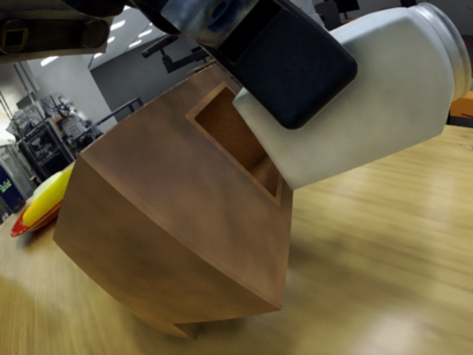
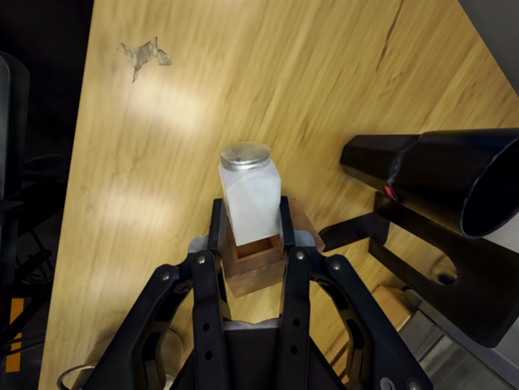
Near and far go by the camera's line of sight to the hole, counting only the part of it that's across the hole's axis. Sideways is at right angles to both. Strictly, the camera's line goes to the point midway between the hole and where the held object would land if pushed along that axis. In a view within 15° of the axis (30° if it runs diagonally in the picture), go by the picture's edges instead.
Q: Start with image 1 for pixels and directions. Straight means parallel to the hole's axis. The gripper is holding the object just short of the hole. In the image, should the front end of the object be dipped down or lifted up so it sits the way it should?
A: down
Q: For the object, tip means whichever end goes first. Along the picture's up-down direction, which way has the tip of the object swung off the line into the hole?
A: Upward
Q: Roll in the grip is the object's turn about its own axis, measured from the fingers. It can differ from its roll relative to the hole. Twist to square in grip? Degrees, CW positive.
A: +17°
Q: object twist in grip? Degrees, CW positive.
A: -17°
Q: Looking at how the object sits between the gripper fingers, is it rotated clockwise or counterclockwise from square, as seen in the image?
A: Counterclockwise
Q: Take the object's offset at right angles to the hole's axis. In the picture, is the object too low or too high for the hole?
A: It's too low in the picture.
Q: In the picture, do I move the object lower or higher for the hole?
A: Move it higher in the picture.
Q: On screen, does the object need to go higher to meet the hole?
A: Yes
